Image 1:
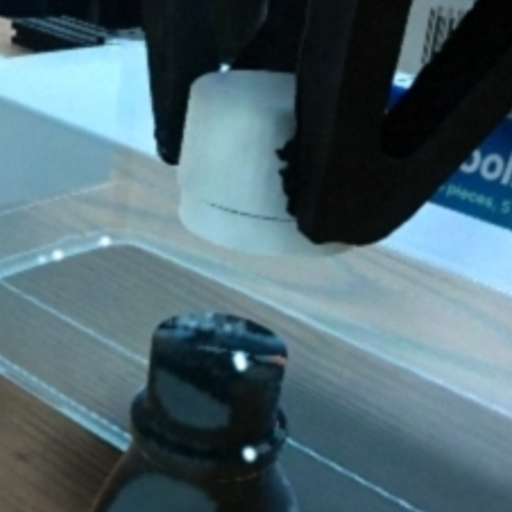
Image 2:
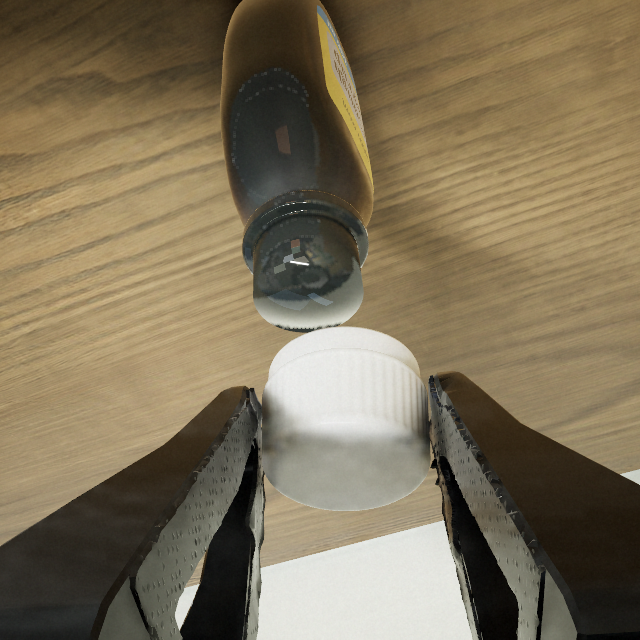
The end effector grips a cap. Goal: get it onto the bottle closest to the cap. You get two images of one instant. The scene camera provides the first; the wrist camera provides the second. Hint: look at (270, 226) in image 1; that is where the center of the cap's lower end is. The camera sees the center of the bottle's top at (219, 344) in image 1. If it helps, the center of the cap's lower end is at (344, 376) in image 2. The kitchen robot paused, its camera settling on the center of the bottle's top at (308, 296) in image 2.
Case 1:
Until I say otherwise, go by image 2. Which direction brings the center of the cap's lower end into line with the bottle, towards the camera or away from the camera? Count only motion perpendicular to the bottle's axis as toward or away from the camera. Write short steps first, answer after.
Image 2: leading end at (344, 376), bottle at (308, 296)
Image 1: leading end at (270, 226), bottle at (219, 344)
Let g be the gap along the axis, d the offset away from image 2's camera, and s the offset to the right in image 2
s ≈ 5.9 mm
In image 2 it looks 15.8 mm out along the axis: 0.72 g + 0.7 d - 0.02 s = 15.8
In image 1 it looks 19.6 mm out along the axis: 0.87 g - 0.26 d - 0.41 s = 19.6
Solving: g = 24.6 mm, d = -2.5 mm
So: Away
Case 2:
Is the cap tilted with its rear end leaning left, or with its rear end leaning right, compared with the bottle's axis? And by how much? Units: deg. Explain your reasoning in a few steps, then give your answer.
Leading end at (344, 376)
20 mm back along its center line: (345, 466)
If it were straight, that would be at (353, 467)
The difference has a component of 7.0 px left
At about 5.76 px/mm, that's 7.0 / 5.76 = 1.2 mm
Its rear end leans asin(1.2 / 20) = 3° that way, so its leading end points right
So: Left, 3°
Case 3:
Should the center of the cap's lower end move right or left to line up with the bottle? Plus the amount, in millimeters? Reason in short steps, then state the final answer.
Leading end at (344, 376), bottle at (308, 296)
Gap along the axis ≈ 24.6 mm
Pushed straight on, it lands at (335, 286)
Its miss has a component of 27.5 px right
Scale that way ≈ 4.62 px/mm
Offset = 27.5 / 4.62 = 6.0 mm
So: Left, 6.0 mm
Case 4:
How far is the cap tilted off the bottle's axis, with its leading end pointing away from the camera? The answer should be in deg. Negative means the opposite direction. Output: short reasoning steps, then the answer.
Leading end at (344, 376)
20 mm back along its center line: (345, 466)
If it were straight, that would be at (353, 467)
The difference has a component of 1.6 px towards the camera
At about 3.02 px/mm, that's 1.6 / 3.02 = 0.5 mm
Its rear end leans asin(0.5 / 20) = 1° that way, so its leading end points away from the camera
So: +1
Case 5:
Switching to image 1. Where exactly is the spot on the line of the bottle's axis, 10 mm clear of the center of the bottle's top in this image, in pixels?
(226, 293)
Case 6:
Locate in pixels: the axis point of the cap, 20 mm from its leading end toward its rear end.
(289, 97)
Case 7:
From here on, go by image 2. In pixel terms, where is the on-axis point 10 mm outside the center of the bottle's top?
(310, 330)
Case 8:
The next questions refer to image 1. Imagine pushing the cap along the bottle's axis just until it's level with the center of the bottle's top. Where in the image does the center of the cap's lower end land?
(248, 359)
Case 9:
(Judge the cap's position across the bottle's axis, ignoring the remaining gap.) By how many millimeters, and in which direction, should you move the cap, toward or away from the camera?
3.6 mm away from the camera
